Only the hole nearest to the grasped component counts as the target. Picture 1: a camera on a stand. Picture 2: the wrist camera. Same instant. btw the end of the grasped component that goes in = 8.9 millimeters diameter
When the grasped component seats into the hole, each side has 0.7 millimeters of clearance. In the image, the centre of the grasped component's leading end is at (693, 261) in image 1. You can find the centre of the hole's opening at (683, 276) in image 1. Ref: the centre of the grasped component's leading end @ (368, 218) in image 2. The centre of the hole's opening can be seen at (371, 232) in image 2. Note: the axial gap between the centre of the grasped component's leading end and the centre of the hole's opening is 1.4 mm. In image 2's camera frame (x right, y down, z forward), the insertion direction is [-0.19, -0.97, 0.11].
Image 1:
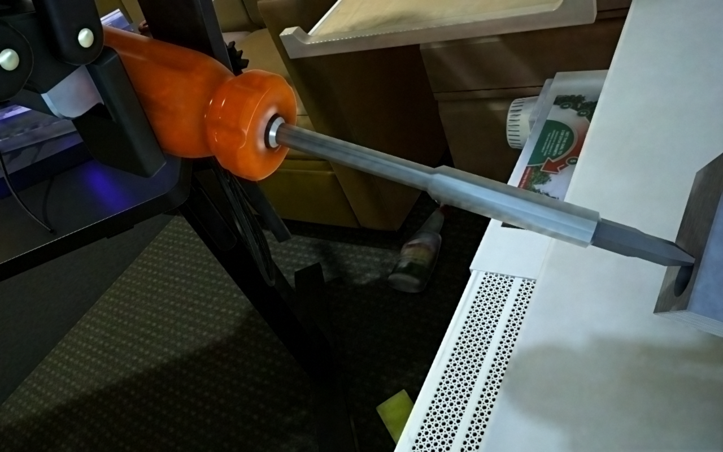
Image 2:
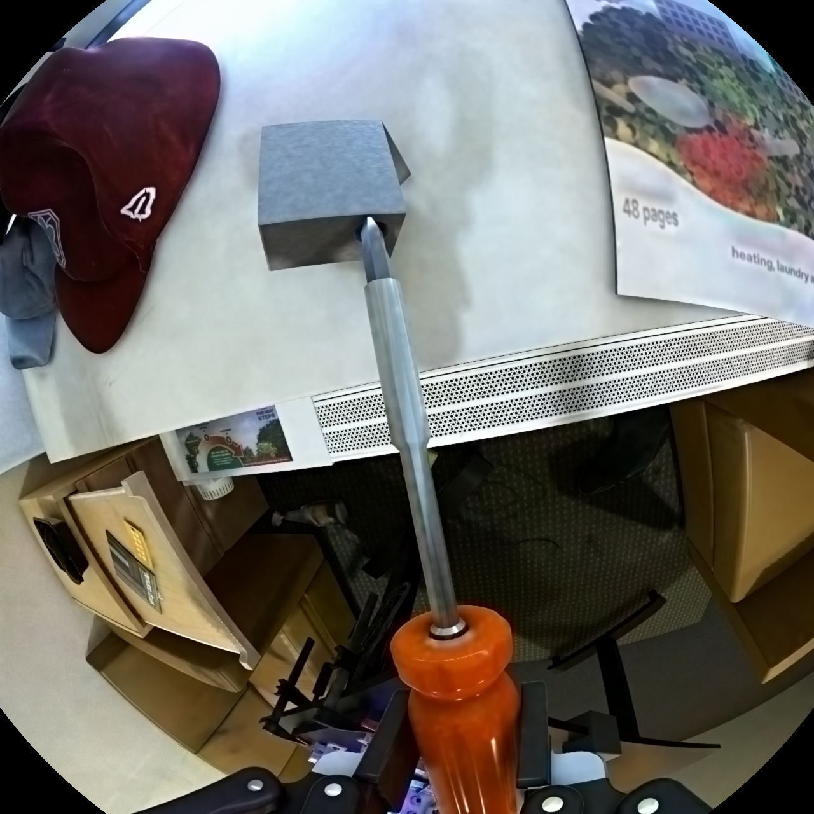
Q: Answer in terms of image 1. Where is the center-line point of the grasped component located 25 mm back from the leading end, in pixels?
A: (577, 225)
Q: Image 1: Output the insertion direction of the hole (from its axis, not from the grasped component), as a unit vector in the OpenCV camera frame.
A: [0.91, 0.31, -0.27]
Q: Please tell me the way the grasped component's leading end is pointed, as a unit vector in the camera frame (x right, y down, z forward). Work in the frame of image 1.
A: [0.91, 0.32, -0.27]
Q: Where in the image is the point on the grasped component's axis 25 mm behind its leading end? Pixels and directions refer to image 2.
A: (384, 299)
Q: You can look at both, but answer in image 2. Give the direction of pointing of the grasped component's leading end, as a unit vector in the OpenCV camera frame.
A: [-0.19, -0.98, 0.12]
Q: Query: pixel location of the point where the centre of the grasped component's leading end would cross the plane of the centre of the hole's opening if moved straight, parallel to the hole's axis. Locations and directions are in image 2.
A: (368, 215)
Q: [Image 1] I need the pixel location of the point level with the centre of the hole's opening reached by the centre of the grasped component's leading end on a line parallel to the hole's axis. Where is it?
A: (699, 263)
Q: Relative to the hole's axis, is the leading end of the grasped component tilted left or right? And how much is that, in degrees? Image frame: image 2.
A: 0°
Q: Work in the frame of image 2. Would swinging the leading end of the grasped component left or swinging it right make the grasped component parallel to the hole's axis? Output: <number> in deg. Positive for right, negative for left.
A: 0
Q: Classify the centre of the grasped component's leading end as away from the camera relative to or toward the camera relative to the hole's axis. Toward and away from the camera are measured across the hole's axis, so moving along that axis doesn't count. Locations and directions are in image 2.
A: toward
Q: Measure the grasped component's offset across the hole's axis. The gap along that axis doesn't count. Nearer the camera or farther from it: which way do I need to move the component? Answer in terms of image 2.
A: Farther from it.
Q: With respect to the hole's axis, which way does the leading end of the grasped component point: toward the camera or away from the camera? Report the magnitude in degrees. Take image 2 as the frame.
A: 0°
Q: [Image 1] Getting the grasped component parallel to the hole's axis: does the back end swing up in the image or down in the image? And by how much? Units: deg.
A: 0°
